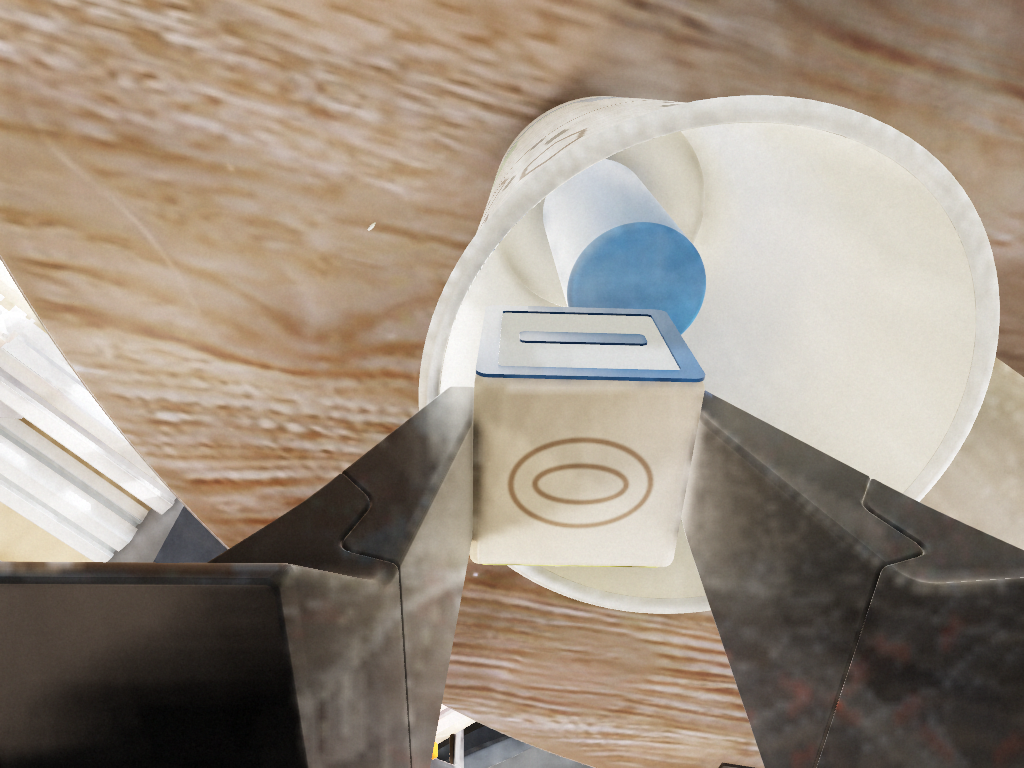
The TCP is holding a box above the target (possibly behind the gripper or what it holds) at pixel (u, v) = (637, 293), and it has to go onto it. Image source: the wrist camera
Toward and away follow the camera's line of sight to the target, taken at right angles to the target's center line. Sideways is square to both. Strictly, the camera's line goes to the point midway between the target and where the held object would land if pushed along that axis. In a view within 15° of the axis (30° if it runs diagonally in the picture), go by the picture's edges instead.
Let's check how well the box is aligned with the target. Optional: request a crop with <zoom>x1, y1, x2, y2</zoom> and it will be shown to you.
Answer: <zoom>170, 80, 750, 660</zoom>
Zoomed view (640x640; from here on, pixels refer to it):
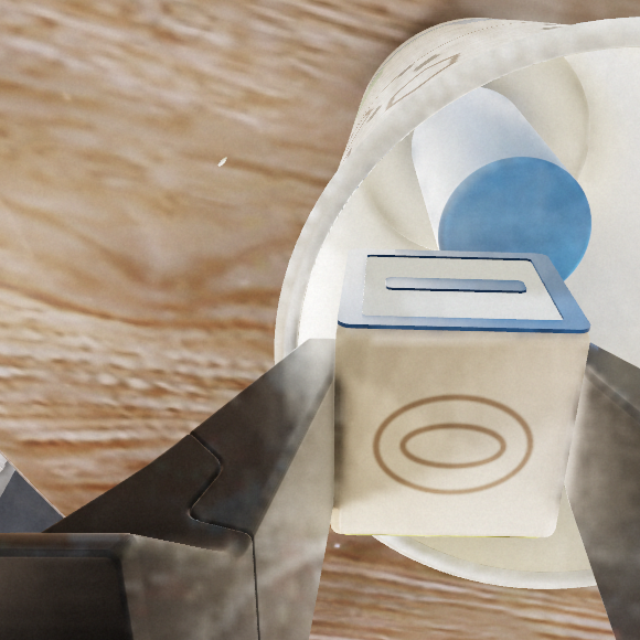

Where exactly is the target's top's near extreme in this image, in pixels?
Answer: [490, 164]

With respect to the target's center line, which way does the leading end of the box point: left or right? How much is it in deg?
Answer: right, 1 deg

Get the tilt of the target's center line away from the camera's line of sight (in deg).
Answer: 25 deg

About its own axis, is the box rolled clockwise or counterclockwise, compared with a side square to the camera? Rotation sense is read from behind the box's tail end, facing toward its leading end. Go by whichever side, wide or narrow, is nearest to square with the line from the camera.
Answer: clockwise

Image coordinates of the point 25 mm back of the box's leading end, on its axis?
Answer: [455, 432]

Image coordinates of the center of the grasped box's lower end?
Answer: [438, 343]

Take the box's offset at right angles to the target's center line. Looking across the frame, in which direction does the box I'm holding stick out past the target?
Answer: To the left.

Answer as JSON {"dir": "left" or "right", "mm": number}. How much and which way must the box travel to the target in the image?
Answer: {"dir": "right", "mm": 19}

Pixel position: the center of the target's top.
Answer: [515, 235]

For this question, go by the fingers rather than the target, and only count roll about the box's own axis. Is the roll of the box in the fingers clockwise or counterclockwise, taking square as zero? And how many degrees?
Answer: clockwise, 1 deg

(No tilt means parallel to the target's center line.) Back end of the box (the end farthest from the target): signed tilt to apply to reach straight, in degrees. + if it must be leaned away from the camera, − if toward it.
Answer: 3°

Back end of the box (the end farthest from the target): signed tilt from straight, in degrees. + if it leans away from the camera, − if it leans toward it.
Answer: -3°

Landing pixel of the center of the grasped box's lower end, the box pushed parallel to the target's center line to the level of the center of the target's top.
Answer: [418, 257]
